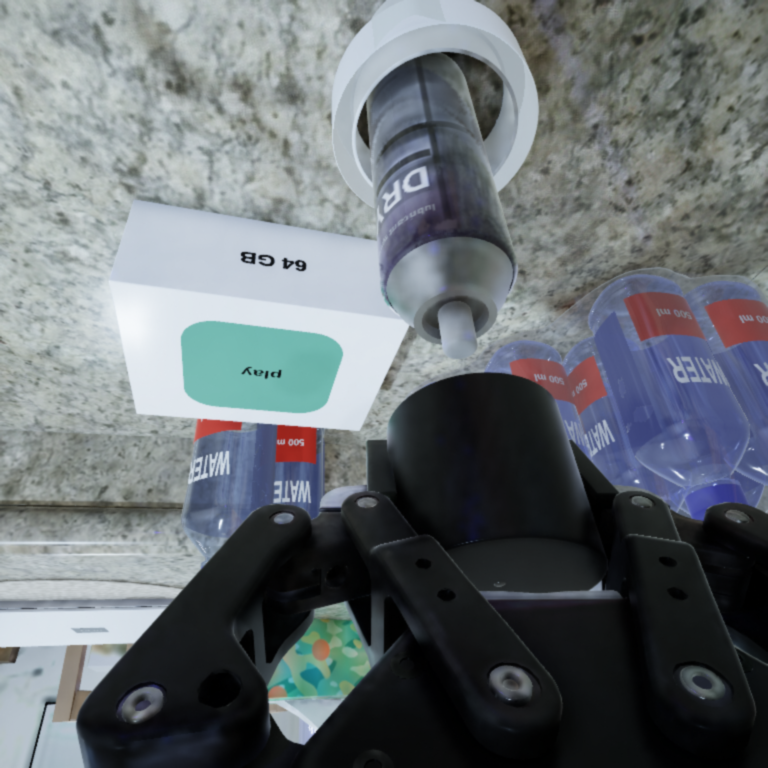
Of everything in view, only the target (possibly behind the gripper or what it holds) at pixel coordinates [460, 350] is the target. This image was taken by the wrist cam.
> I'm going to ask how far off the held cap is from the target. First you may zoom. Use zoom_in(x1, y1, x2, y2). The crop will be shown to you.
zoom_in(300, 250, 640, 590)
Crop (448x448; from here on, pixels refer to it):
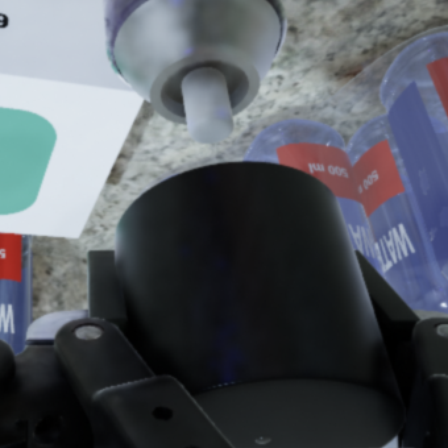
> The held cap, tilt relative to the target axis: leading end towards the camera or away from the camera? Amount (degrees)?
away, 8°
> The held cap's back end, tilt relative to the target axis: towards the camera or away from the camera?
towards
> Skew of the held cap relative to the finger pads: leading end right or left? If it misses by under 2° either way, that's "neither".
neither
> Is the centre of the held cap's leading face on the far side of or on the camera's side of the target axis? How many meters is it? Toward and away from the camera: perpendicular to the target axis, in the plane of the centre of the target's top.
camera's side, 0.0049 m
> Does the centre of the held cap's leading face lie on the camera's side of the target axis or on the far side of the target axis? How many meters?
camera's side, 0.0049 m
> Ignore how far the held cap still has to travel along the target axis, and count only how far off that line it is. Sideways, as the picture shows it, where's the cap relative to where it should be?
Too far left
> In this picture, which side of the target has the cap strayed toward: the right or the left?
It has strayed toward the left.
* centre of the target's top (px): (211, 132)
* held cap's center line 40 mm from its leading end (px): (257, 406)
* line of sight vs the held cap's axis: 55°
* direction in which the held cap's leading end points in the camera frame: [-0.04, -0.75, 0.66]
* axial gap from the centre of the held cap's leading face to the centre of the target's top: 0.0332 m
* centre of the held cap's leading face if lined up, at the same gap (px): (231, 245)
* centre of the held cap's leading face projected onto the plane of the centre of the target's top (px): (206, 121)
